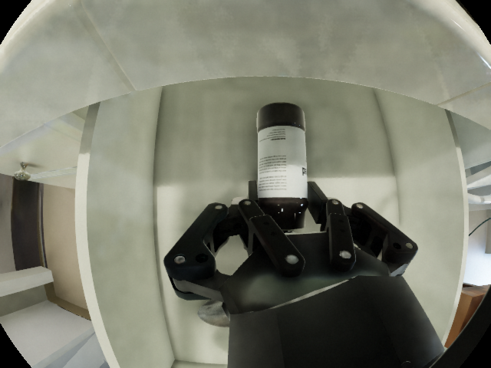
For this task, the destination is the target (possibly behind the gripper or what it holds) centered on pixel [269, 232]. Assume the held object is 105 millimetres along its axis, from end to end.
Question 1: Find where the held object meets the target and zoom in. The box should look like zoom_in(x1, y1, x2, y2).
zoom_in(170, 40, 390, 260)
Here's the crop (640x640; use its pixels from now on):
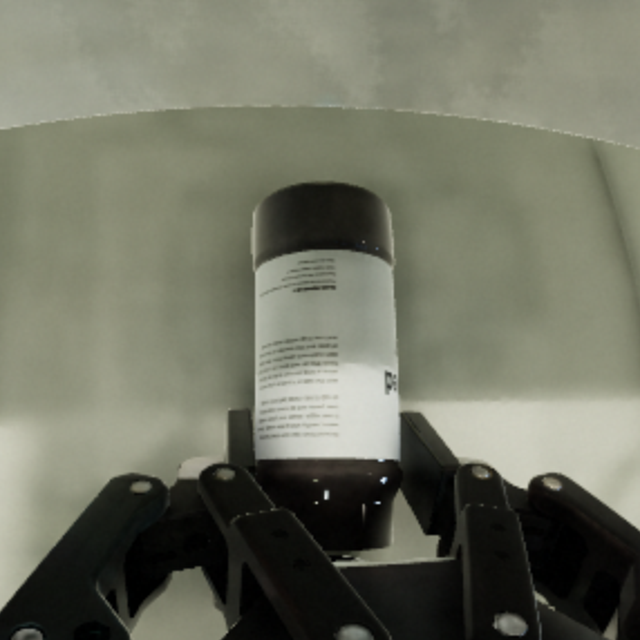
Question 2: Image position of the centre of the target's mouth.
[289, 560]
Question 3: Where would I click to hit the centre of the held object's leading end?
[325, 543]
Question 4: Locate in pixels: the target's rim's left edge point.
[220, 559]
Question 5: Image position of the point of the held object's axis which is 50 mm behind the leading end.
[326, 376]
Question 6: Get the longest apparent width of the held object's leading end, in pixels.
133 px
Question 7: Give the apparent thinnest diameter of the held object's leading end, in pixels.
14 px
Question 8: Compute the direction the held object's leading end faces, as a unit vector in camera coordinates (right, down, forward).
[-0.02, 0.99, -0.12]
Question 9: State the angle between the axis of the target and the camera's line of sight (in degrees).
83.6 deg
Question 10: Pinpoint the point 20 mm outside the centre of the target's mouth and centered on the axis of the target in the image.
[290, 492]
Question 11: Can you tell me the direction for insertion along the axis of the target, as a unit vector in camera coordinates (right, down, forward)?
[-0.01, 0.99, -0.14]
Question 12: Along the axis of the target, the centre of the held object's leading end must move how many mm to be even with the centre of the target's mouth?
4.8 mm
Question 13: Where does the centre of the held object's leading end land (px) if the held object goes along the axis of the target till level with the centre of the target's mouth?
[325, 559]
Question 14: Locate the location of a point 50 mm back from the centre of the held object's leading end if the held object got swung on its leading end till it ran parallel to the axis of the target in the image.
[324, 376]
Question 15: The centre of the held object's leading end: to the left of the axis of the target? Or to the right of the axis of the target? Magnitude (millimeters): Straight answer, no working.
Right, 10.6 mm
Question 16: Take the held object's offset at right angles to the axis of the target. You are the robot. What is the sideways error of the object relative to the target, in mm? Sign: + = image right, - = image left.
+10.6 mm
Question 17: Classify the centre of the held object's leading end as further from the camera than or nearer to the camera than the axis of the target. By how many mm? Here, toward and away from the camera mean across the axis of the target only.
Unclear from this view: somewhere between 10.0 mm nearer and 14.0 mm further. I'd look again from closer, or from another side.
